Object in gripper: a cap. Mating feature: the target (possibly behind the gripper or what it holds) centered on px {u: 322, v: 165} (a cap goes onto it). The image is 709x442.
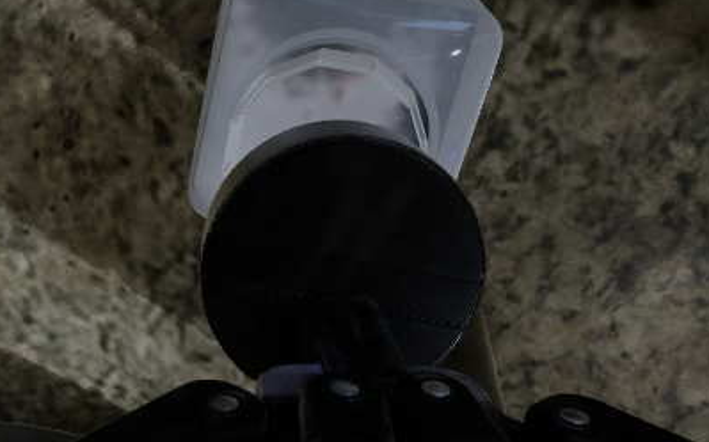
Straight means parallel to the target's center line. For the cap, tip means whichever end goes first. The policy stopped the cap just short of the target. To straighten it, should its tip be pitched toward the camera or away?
Its tip should be pitched toward the camera.
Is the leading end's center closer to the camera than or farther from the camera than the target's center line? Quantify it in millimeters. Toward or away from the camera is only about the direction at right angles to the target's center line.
farther, 9.8 mm
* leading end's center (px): (328, 249)
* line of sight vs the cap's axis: 18°
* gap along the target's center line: 28.8 mm
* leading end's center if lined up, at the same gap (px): (312, 202)
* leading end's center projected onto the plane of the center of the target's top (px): (335, 207)
